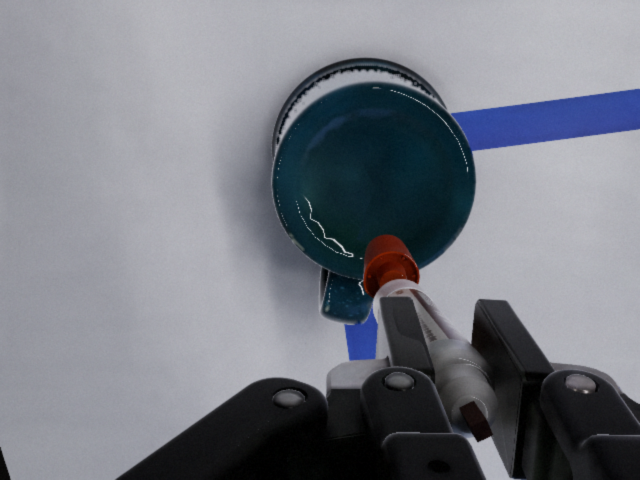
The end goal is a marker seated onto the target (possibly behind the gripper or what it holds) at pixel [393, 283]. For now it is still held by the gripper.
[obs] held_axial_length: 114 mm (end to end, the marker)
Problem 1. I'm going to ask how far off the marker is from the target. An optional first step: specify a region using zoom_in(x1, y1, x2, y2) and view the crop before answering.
zoom_in(340, 230, 450, 340)
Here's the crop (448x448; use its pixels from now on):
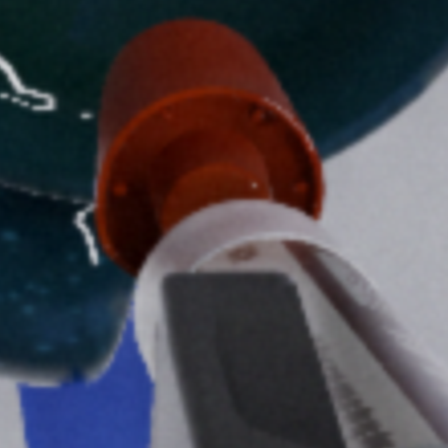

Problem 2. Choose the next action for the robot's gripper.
Tilt the marker's back end 4 degrees left and 12 degrees away from the camera, pivoting on its leading end. Shift the marker 6.4 mm towards the camera. Then guide it straight on.

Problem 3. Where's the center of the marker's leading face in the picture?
[246, 310]

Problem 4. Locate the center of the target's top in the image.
[217, 219]

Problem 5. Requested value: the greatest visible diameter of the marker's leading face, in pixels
228 px

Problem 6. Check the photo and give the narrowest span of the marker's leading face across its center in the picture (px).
222 px

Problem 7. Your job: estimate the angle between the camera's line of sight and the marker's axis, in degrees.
13 degrees

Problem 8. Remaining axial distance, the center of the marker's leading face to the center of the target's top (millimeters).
3.9 mm

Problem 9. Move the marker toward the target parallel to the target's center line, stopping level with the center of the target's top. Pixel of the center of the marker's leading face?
[241, 291]

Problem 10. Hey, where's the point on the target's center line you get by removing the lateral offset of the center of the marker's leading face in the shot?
[222, 238]
